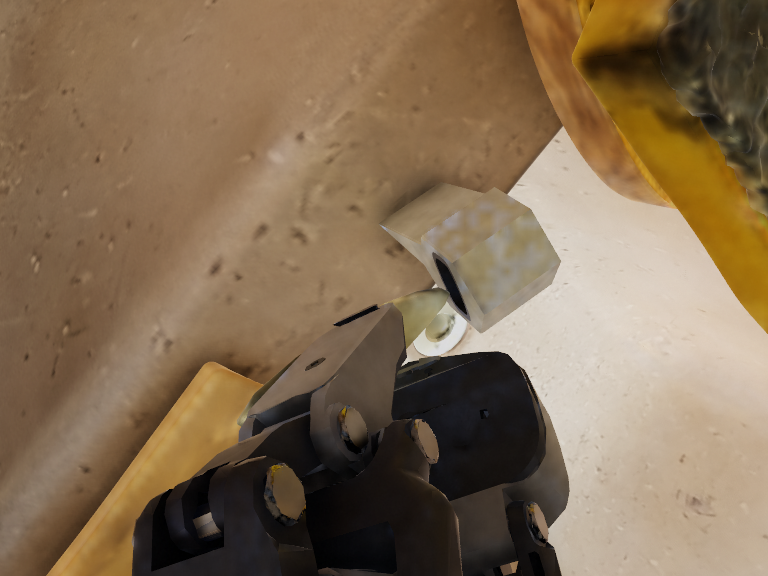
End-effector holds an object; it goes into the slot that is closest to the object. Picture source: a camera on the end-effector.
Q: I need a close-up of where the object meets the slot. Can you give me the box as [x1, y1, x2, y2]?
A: [380, 240, 500, 360]
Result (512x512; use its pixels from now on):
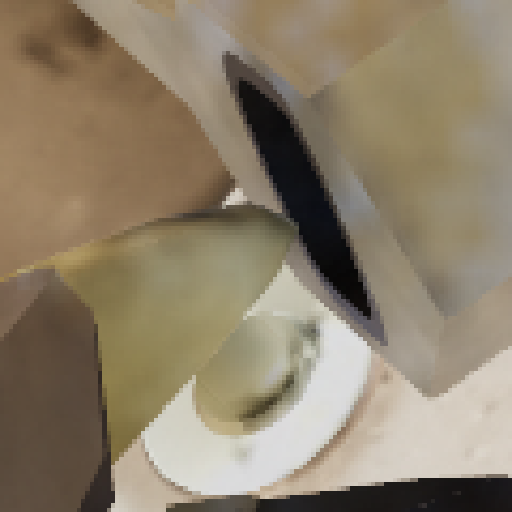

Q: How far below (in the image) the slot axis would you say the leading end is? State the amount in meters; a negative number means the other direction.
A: 0.0004

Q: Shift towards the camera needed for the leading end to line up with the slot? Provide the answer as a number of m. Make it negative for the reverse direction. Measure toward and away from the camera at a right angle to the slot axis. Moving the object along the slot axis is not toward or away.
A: -0.0024

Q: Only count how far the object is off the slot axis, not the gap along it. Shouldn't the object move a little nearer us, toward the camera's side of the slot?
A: No

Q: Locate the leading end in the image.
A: (291, 215)

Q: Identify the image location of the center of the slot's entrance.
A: (303, 197)

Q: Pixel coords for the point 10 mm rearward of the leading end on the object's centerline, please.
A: (149, 311)

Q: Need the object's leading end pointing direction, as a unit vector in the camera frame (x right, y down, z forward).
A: [0.82, -0.55, 0.15]

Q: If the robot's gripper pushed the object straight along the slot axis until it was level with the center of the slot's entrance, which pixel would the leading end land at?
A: (315, 198)

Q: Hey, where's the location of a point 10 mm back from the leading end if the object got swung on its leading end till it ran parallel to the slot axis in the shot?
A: (150, 312)

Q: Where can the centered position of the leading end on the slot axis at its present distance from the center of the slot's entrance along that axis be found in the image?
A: (279, 214)
